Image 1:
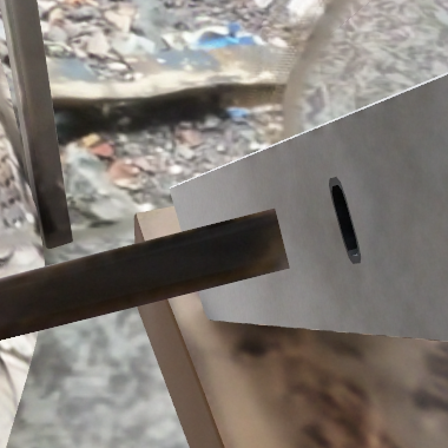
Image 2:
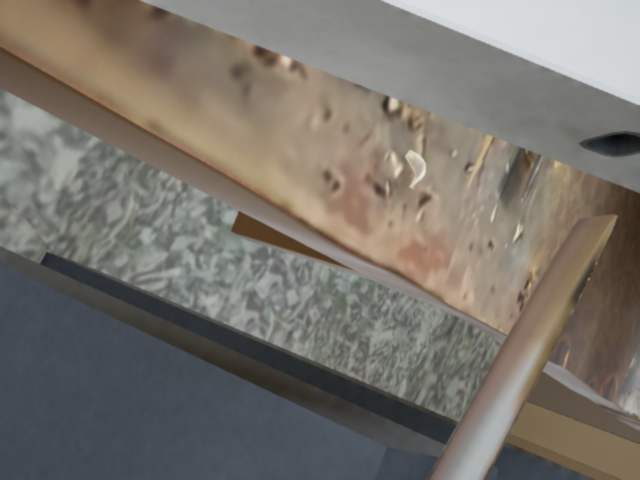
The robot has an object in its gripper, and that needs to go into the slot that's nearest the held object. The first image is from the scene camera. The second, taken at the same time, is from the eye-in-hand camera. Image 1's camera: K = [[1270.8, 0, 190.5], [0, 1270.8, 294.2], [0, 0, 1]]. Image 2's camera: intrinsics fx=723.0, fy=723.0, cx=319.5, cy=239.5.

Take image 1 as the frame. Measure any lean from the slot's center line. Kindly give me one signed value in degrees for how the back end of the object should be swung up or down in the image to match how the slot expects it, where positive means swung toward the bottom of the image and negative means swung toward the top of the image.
+2°
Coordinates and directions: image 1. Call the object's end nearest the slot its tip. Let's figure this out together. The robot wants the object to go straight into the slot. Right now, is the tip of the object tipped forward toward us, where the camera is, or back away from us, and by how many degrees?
Forward toward us, 12 degrees.
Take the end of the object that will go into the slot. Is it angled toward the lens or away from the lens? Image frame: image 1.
Toward the lens
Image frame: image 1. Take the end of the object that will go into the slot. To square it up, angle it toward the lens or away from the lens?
Away from the lens
